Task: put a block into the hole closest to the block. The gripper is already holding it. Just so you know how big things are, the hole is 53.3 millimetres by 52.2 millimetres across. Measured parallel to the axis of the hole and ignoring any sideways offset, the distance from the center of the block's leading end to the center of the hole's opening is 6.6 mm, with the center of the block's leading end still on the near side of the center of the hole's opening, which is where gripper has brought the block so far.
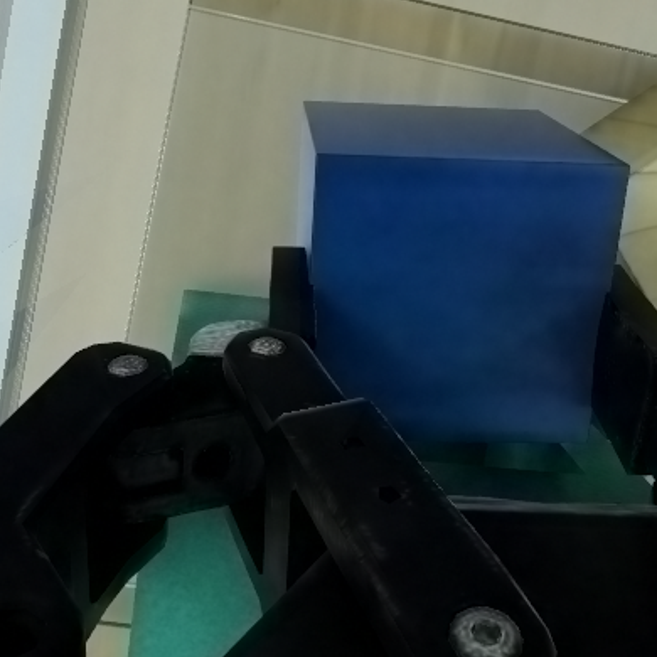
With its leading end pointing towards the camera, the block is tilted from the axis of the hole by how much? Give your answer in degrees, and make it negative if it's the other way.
-8

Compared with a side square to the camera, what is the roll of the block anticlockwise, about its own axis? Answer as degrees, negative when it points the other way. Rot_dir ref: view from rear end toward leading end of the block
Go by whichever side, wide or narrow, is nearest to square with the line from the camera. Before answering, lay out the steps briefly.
Across its leading end, its midline runs from (296, 374) to (545, 378)
Square to the camera, that would run from (298, 362) to (551, 391)
So it's rolled about 12° anticlockwise
Final answer: 12

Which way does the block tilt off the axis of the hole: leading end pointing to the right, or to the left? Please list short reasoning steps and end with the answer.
Leading end at (422, 376)
50 mm back along its center line: (444, 138)
If it were straight, that would be at (462, 136)
The difference has a component of 17.2 px to the left
At about 5.22 px/mm, that's 17.2 / 5.22 = 3.3 mm
Its rear end leans asin(3.3 / 50) = 4° that way, so its leading end points to the right
Final answer: right

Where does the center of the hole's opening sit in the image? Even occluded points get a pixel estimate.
(415, 405)

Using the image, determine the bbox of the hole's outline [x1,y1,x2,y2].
[280, 351, 586, 475]

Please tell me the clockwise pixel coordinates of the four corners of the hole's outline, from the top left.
(280, 351), (500, 372), (586, 475), (298, 450)

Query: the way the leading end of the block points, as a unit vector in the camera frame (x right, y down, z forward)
[-0.05, 0.96, 0.29]

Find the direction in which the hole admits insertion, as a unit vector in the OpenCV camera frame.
[-0.14, 0.98, 0.16]

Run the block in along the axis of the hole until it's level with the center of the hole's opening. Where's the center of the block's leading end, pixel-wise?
(417, 406)

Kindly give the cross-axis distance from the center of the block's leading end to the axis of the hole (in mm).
0.6 mm
